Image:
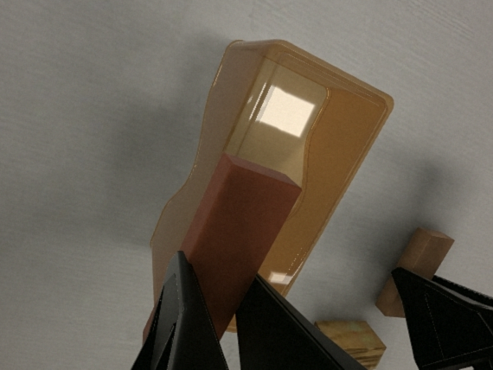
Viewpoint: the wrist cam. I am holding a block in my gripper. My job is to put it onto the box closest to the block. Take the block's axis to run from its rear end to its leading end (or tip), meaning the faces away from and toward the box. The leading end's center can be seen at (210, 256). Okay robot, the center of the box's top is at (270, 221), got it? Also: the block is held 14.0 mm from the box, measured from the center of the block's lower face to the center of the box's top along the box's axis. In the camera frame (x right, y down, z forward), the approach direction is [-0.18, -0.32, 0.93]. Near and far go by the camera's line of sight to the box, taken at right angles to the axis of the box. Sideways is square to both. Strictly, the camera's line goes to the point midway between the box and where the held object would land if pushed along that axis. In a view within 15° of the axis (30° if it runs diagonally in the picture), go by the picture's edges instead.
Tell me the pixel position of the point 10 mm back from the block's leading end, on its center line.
(215, 273)
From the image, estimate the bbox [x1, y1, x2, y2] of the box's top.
[163, 50, 393, 337]
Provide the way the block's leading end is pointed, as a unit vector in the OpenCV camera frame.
[-0.22, -0.35, 0.91]
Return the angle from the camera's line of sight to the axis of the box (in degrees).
38 degrees
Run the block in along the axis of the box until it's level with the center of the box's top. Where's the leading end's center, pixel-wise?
(205, 237)
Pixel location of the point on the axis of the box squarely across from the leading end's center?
(282, 237)
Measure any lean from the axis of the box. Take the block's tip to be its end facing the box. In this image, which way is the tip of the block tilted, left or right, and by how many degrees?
Left, 2 degrees
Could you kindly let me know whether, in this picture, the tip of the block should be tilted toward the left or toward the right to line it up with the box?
The tip should be tilted toward the right.
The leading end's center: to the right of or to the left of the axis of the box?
Left
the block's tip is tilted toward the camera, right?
yes
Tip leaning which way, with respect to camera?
Toward the camera.
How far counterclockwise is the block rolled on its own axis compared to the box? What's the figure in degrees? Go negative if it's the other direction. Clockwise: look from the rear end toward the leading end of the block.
-1
